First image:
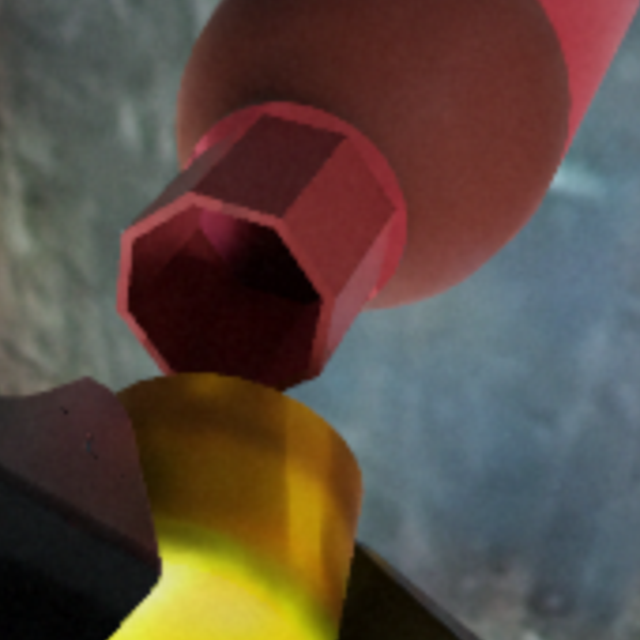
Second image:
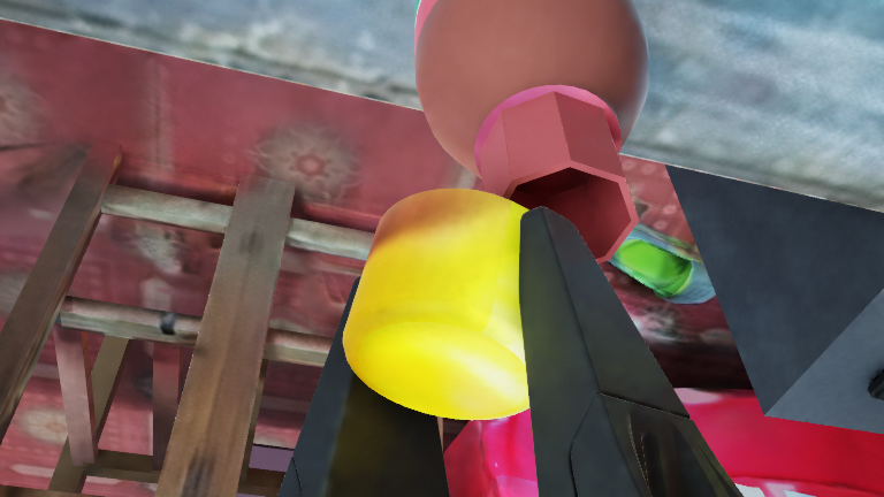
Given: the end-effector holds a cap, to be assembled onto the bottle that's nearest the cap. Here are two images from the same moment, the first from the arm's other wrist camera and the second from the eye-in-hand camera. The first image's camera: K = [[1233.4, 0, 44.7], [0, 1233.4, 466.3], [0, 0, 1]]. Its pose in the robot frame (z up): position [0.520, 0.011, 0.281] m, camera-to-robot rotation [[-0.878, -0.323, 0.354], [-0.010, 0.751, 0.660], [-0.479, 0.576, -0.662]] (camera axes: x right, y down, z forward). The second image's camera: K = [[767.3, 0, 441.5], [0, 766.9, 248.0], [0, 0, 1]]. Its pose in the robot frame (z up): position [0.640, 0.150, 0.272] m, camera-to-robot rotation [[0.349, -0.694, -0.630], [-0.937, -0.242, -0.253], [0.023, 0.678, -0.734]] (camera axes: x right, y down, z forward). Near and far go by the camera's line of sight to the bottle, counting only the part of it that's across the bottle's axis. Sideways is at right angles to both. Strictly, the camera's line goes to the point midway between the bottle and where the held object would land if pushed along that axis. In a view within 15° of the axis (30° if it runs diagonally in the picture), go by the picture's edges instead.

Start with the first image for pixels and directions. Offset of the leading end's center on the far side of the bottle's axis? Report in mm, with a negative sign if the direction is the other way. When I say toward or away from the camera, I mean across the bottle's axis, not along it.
13.7
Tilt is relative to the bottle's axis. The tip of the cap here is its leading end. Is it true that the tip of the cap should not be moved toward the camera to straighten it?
Yes
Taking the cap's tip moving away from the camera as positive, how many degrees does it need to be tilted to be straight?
4°
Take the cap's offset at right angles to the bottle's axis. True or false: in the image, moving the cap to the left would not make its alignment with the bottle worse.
True
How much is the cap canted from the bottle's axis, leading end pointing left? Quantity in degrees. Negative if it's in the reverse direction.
14
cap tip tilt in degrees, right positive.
-14
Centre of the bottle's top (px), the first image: x=219, y=304
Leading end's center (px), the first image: x=223, y=463
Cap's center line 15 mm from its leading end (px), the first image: x=196, y=558
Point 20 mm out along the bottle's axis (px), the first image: x=148, y=394
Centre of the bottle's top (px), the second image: x=563, y=222
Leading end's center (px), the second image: x=470, y=247
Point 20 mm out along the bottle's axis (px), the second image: x=579, y=299
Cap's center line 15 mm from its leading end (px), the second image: x=455, y=314
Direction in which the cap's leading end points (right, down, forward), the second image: [0.18, -0.76, 0.63]
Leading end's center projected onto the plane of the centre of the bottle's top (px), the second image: x=468, y=220
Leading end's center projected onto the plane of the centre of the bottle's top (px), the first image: x=245, y=429
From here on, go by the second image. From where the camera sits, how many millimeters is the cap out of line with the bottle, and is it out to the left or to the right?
17.5 mm, to the left
